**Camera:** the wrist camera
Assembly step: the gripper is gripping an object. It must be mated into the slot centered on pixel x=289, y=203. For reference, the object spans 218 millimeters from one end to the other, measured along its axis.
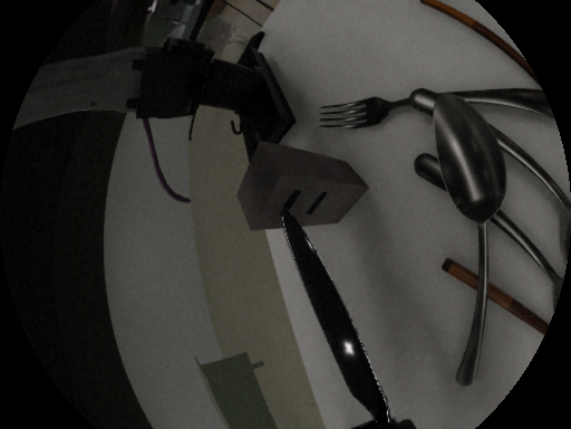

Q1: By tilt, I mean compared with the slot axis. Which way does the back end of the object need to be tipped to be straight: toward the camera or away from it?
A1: The back end needs to be tipped away from the camera.
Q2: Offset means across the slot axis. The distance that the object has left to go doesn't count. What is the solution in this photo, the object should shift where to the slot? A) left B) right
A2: B
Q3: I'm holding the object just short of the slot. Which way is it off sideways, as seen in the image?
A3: Left.
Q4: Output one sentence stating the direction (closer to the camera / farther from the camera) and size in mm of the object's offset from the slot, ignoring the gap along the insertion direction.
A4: The object is 7 mm closer to the camera.
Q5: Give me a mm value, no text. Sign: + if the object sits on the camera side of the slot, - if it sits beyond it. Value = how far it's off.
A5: 7
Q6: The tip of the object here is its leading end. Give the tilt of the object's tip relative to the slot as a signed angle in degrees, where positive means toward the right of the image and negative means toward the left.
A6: +3°
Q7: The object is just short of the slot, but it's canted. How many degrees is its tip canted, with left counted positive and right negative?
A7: -3°
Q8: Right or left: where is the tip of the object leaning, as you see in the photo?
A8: right
